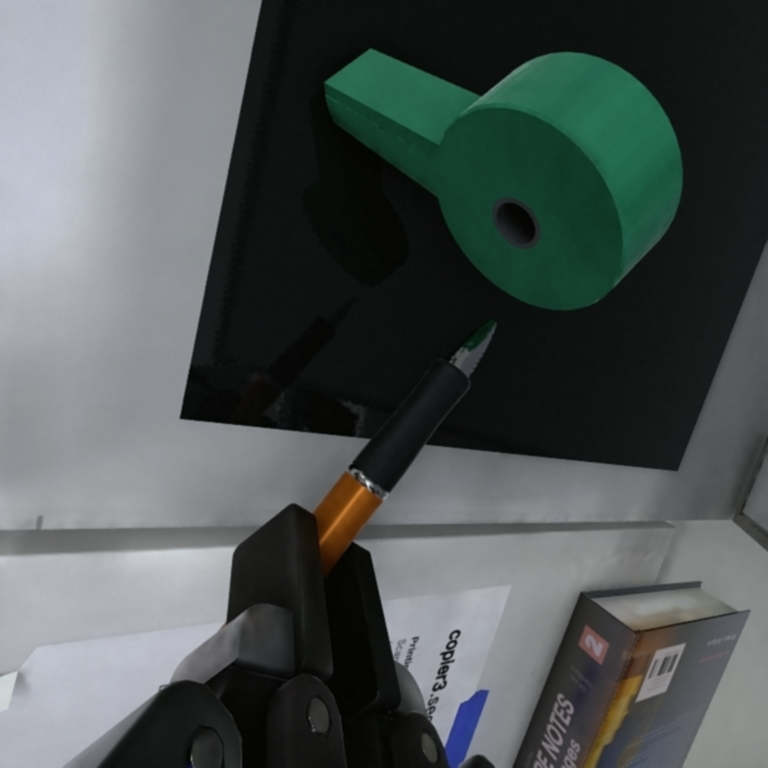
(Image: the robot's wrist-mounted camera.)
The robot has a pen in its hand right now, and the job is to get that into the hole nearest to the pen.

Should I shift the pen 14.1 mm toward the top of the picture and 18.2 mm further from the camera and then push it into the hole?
No. That move goes the wrong way. Swing the pen's back end 7° toward the top of the picture, pivoting on its leading end. Move the pen 14.1 mm toward the top of the picture and 18.2 mm nearer to the camera. Then guide it straight in.

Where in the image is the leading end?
[492, 322]

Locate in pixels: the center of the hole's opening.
[515, 224]

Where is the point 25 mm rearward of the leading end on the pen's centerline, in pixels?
[437, 392]

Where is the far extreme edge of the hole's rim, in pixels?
[505, 235]

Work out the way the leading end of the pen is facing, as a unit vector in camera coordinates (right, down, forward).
[0.62, -0.76, 0.17]

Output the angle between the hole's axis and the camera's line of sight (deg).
53

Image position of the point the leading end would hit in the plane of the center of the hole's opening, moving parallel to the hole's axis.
[522, 293]
